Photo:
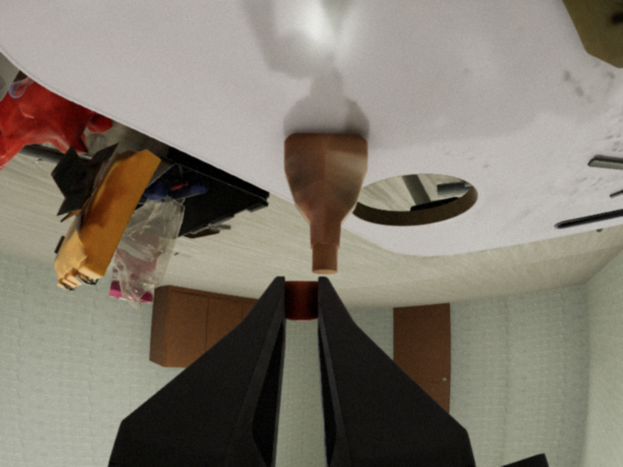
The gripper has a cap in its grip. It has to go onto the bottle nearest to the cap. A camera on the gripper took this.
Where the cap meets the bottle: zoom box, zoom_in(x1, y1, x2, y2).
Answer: zoom_in(250, 230, 380, 360)
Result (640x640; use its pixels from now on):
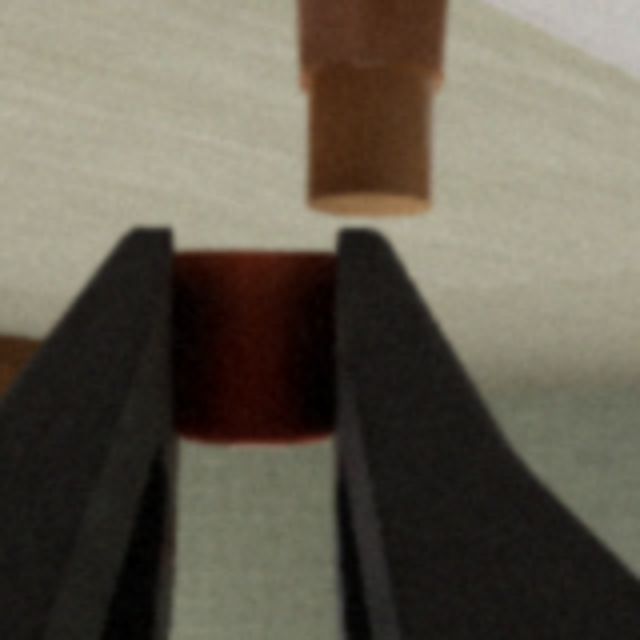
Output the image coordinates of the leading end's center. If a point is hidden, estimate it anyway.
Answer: (255, 250)
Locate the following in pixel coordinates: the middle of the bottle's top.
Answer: (369, 206)
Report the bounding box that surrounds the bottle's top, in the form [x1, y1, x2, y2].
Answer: [305, 194, 432, 217]
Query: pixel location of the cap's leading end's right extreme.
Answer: (344, 251)
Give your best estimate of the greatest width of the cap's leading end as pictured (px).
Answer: 178
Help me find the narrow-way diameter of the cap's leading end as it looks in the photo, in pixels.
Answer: 3
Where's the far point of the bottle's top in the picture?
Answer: (367, 217)
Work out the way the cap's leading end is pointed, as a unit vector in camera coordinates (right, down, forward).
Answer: [0.00, -0.99, 0.16]
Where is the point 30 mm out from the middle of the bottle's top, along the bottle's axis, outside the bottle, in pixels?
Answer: (361, 622)
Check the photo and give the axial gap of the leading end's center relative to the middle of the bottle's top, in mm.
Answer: 4
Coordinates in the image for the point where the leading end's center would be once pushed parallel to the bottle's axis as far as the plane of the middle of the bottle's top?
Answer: (257, 197)
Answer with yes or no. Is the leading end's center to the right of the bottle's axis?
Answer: no
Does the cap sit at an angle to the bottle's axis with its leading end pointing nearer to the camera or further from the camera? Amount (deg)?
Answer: 8 deg nearer
